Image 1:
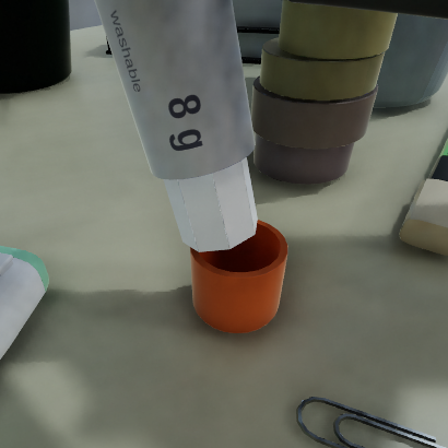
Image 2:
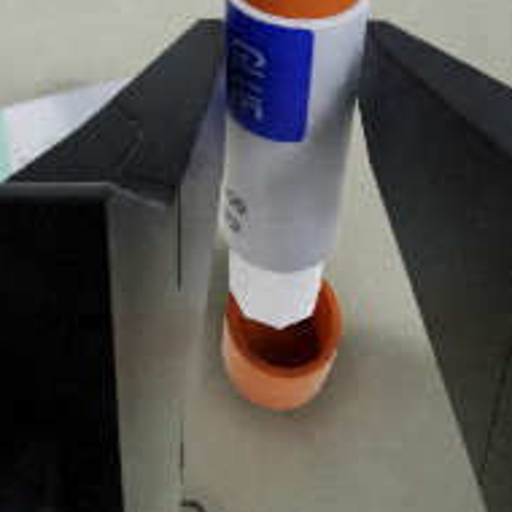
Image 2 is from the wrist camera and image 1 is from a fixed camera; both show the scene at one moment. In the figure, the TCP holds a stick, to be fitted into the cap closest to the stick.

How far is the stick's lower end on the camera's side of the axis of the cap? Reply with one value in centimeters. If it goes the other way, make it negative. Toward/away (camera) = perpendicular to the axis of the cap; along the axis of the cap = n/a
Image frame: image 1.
-0.04

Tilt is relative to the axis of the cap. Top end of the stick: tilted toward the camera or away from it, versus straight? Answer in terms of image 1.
Away

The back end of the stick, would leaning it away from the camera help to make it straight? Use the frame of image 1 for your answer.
No
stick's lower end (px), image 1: [220, 230]
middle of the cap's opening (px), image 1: [238, 244]
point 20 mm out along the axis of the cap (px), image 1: [243, 160]
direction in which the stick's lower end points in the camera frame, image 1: [0.25, 0.80, 0.54]
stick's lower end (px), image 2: [274, 285]
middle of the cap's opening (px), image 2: [283, 314]
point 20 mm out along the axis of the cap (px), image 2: [294, 266]
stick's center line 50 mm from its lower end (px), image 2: [290, 69]
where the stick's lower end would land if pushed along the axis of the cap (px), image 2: [273, 293]
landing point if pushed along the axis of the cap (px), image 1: [219, 242]

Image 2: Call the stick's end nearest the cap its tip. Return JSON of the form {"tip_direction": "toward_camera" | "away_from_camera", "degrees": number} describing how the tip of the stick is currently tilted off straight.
{"tip_direction": "toward_camera", "degrees": 14}

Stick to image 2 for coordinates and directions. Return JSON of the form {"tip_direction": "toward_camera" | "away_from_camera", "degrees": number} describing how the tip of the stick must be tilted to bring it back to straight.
{"tip_direction": "away_from_camera", "degrees": 14}
